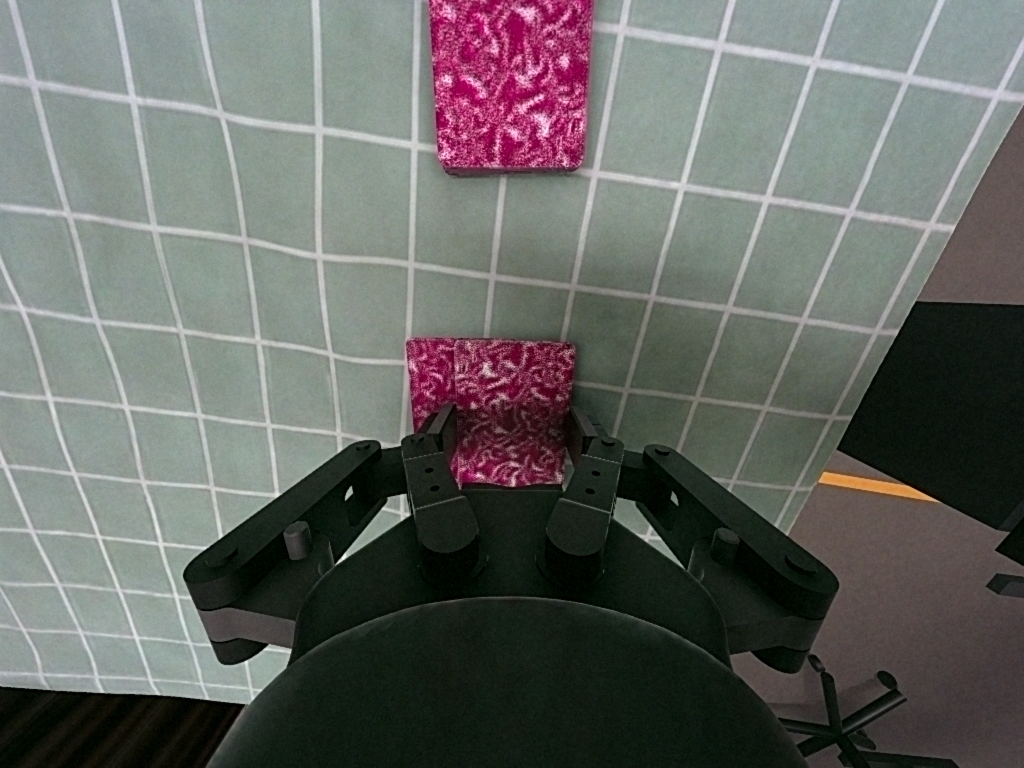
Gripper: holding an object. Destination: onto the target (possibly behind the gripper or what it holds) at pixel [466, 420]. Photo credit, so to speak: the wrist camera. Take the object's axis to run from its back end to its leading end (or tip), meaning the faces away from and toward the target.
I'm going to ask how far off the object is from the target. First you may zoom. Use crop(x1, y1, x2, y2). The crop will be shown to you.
crop(300, 200, 700, 600)
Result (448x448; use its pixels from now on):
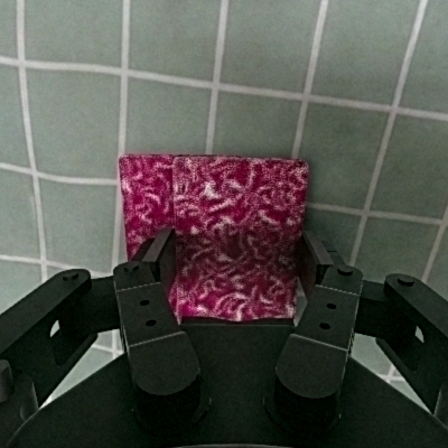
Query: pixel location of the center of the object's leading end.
(237, 250)
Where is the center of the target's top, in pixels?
(185, 246)
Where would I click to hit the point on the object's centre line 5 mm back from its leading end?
(237, 254)
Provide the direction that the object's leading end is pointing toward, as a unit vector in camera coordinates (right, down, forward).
[0.00, -0.29, 0.96]
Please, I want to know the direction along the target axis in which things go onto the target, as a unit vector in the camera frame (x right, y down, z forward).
[0.00, -0.31, 0.95]
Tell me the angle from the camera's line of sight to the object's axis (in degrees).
25°
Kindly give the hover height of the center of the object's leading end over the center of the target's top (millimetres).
3.6 mm
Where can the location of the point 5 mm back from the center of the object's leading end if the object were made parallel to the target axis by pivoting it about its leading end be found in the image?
(237, 255)
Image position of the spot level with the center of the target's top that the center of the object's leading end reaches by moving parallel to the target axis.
(237, 247)
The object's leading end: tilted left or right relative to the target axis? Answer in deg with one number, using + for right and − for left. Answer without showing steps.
0
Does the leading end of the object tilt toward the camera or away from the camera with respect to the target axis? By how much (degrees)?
away, 1°
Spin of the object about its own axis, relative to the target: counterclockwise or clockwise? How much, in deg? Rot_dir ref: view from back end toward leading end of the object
0°
